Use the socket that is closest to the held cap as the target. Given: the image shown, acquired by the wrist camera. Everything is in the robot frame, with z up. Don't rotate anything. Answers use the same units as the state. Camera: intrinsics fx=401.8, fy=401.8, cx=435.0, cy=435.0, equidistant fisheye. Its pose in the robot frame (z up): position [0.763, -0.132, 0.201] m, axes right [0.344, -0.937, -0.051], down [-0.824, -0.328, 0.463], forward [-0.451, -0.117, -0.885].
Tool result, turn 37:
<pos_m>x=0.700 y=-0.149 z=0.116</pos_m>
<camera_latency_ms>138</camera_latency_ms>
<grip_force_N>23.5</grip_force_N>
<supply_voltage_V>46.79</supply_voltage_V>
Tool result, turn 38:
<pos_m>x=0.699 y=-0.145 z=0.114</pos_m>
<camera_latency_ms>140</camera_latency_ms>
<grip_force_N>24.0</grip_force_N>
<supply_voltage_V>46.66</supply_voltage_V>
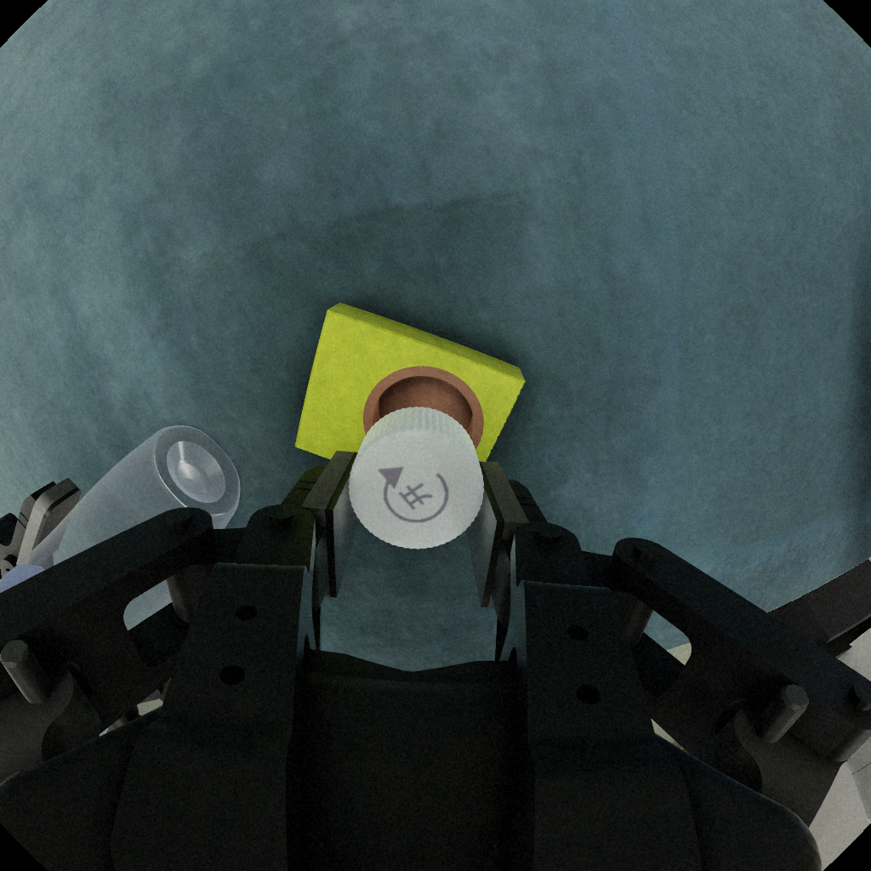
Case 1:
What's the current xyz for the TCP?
x=0.699 y=-0.145 z=0.114
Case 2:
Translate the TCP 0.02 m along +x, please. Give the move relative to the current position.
x=0.020 y=0.000 z=0.000
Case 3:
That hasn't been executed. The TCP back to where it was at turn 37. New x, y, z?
x=0.700 y=-0.149 z=0.116
